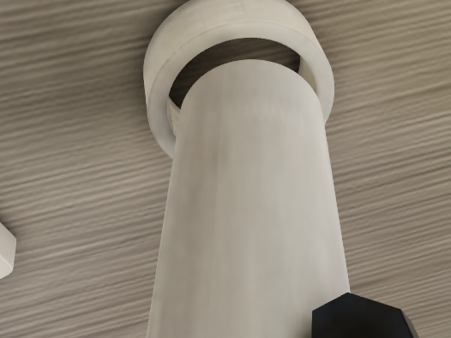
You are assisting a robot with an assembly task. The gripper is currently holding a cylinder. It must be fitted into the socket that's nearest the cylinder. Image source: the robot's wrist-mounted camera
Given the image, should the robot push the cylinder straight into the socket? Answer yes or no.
No. Tilt the cylinder's tail end 9.5° right and 4.6° away from the camera, pivoting on its leading end. Move the cylinder 1.4 mm away from the camera. Then slide it straight in.
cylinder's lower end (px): (251, 118)
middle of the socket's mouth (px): (243, 104)
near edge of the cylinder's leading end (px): (234, 58)
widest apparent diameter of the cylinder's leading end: 142 px
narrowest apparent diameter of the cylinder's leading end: 118 px
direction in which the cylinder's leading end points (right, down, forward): [-0.01, -0.44, 0.90]
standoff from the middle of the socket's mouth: 7.4 mm
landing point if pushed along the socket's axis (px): (244, 98)
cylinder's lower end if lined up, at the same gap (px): (249, 125)
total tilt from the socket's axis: 10.6°
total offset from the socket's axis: 1.6 mm
